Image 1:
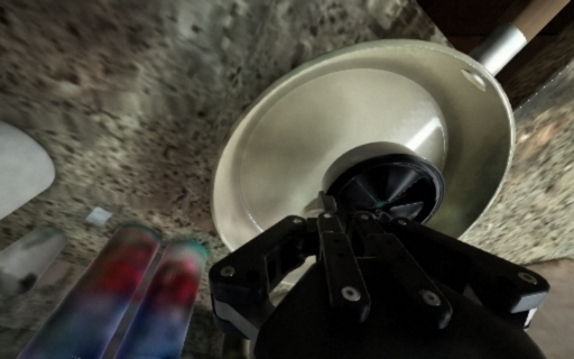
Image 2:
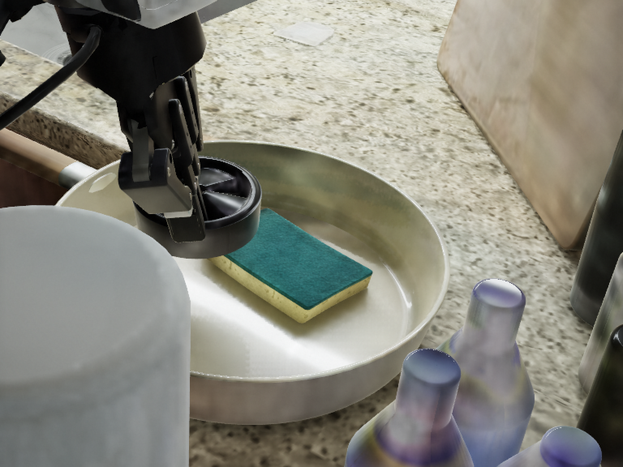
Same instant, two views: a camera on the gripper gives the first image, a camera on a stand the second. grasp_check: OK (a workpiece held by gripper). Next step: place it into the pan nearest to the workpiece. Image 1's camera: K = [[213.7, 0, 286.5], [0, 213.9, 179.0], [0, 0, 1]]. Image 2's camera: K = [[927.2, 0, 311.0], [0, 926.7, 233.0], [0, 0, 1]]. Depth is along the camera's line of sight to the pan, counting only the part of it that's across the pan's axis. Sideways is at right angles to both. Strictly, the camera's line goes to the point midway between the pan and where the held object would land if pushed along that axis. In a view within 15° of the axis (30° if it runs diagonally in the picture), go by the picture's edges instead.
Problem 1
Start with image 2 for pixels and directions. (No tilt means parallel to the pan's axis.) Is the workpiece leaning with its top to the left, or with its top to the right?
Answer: Top to the left

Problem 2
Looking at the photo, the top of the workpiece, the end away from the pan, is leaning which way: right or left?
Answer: left

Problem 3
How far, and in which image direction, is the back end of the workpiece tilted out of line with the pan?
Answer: 1.9° to the left

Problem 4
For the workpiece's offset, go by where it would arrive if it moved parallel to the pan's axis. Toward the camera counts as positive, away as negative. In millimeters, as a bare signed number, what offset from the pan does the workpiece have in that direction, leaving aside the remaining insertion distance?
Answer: -4

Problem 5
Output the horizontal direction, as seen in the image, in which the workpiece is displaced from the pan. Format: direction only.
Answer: left

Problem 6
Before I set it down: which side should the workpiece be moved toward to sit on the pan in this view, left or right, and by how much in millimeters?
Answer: Right, 36 millimeters

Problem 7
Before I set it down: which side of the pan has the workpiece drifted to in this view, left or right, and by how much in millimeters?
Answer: Left, 36 millimeters
